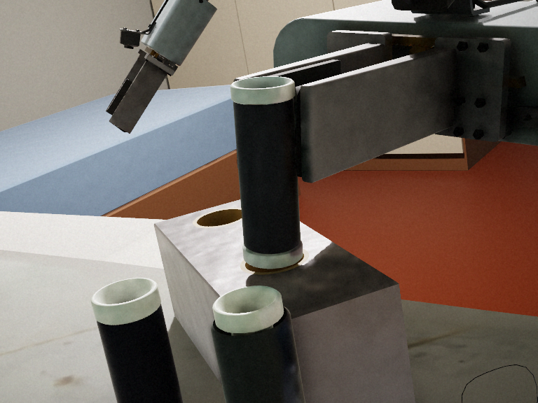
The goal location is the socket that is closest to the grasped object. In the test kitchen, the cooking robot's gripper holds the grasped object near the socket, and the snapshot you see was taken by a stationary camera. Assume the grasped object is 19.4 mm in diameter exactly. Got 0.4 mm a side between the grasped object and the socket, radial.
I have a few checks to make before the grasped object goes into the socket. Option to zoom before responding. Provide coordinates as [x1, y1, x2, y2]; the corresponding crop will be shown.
[110, 10, 430, 330]
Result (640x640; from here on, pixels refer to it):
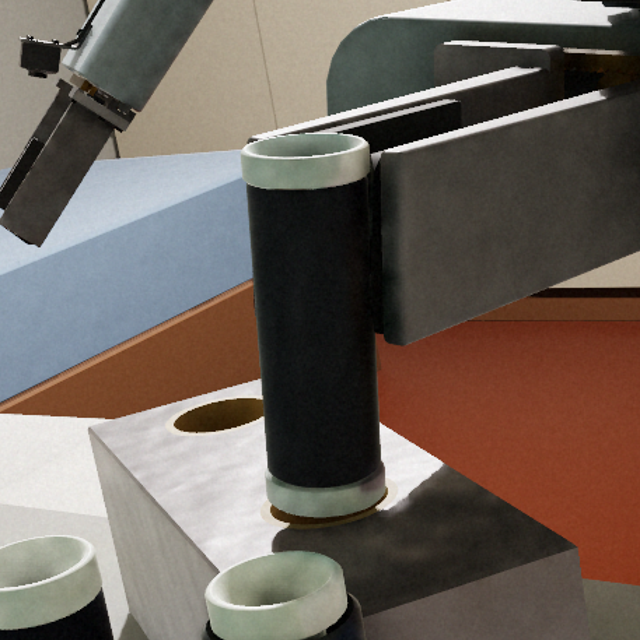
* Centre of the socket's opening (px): [328, 499]
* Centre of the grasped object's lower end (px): [326, 493]
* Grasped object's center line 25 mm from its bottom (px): [317, 347]
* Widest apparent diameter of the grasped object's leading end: 119 px
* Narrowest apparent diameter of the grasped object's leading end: 48 px
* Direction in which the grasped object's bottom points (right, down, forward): [0.06, 0.94, 0.34]
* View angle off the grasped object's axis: 66.1°
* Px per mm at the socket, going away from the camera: 2.1
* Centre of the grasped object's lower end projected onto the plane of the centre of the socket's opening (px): [330, 517]

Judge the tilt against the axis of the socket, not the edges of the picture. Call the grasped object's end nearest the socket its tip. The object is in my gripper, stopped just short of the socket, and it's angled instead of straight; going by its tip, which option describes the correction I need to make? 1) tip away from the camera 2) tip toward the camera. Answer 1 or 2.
2

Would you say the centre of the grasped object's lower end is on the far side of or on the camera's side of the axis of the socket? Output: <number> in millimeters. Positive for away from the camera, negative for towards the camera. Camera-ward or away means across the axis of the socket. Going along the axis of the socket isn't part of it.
-8

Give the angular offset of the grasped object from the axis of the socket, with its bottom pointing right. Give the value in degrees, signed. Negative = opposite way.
-6.3

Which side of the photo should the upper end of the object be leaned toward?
The left.
